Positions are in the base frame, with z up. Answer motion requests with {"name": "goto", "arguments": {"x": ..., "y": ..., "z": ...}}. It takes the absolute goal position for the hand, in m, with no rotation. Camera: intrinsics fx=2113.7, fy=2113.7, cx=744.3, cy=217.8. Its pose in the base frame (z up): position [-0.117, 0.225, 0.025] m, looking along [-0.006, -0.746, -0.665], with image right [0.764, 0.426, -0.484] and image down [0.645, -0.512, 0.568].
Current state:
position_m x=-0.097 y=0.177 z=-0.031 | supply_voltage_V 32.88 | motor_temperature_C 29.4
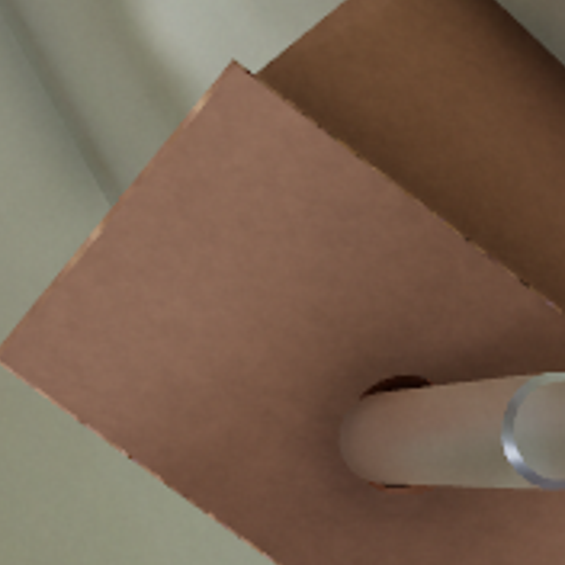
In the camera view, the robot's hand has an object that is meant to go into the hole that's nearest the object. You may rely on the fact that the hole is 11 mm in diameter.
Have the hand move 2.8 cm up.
{"name": "goto", "arguments": {"x": -0.097, "y": 0.177, "z": -0.003}}
